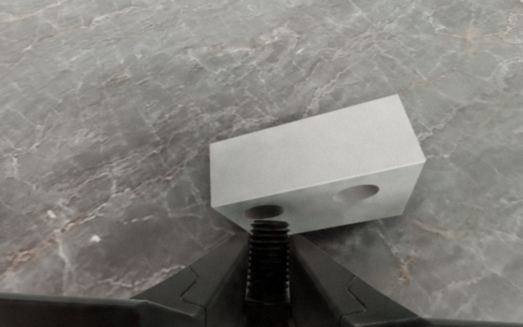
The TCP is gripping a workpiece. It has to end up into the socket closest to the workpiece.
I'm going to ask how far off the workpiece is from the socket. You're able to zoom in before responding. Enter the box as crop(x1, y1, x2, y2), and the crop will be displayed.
crop(160, 117, 370, 327)
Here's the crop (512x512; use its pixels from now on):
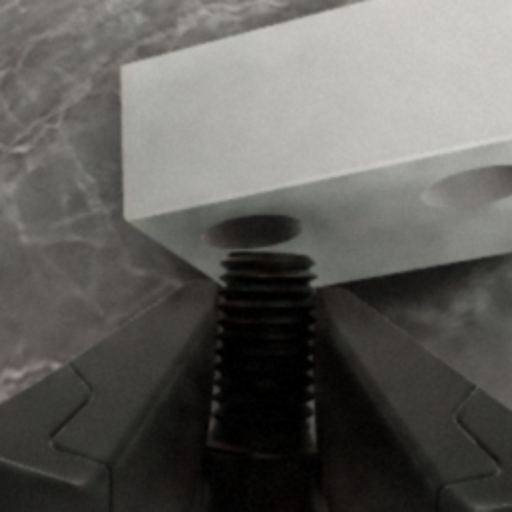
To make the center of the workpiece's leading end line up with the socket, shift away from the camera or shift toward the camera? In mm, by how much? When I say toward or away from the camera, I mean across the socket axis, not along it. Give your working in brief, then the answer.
Leading end at (268,254), socket at (253,233)
Gap along the axis ≈ 5.1 mm
Pushed straight in, it lands at (264,221)
Its miss has a component of 10.6 px toward the camera
Scale that way ≈ 2.18 px/mm
Offset = 10.6 / 2.18 = 4.9 mm
So: Away, 4.9 mm
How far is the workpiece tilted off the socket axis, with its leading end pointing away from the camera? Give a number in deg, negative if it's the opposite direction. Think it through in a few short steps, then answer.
If it were straight, the workpiece would be seen about 73° from end-on
It's seen about 86° from end-on
Its rear end leans 86 - 73 = 13° away from the camera, so its leading end points toward the camera
So: -13
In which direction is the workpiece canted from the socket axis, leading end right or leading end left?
Right
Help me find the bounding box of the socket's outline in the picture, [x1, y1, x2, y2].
[202, 214, 304, 249]
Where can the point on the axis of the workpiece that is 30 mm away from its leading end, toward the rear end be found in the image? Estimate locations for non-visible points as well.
(258,482)
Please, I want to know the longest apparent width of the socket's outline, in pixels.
103 px
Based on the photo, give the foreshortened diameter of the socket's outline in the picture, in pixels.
33 px
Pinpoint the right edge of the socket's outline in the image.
(304,227)
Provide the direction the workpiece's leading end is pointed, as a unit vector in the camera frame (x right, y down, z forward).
[0.05, -0.97, 0.26]
